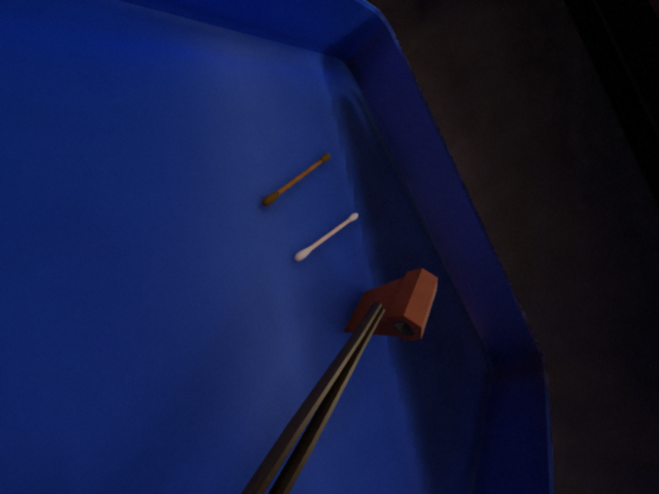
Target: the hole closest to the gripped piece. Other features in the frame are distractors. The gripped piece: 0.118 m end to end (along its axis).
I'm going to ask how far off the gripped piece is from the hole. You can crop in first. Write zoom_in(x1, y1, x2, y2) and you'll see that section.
zoom_in(300, 190, 460, 350)
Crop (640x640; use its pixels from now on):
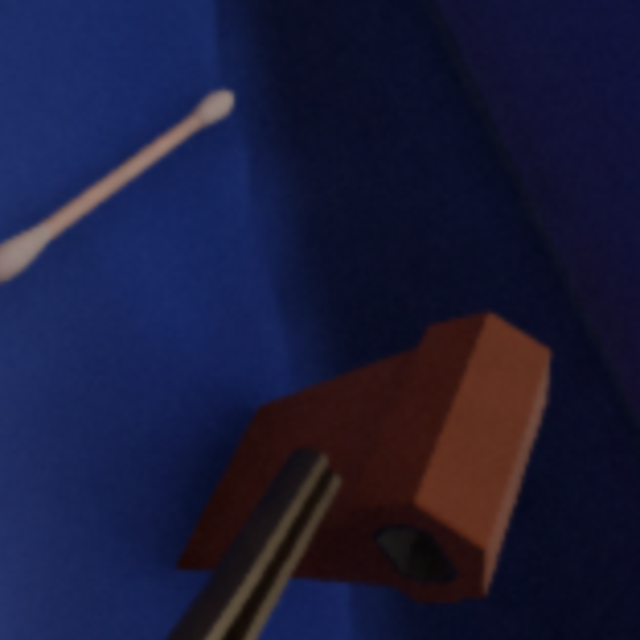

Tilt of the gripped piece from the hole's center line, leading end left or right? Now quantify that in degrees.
Right, 4 deg

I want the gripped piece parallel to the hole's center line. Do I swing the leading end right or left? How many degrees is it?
Left, 4 deg

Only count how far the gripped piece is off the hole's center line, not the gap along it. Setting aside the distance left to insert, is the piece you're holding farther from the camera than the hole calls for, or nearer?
Nearer

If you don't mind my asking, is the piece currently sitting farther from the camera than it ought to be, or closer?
closer
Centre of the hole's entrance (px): (414, 554)
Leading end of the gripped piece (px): (315, 468)
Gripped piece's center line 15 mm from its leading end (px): (253, 571)
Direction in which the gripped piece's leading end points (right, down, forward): [0.54, -0.55, 0.64]
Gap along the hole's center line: 6.0 mm
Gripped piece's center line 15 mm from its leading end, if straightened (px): (262, 576)
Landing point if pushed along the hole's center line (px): (334, 430)
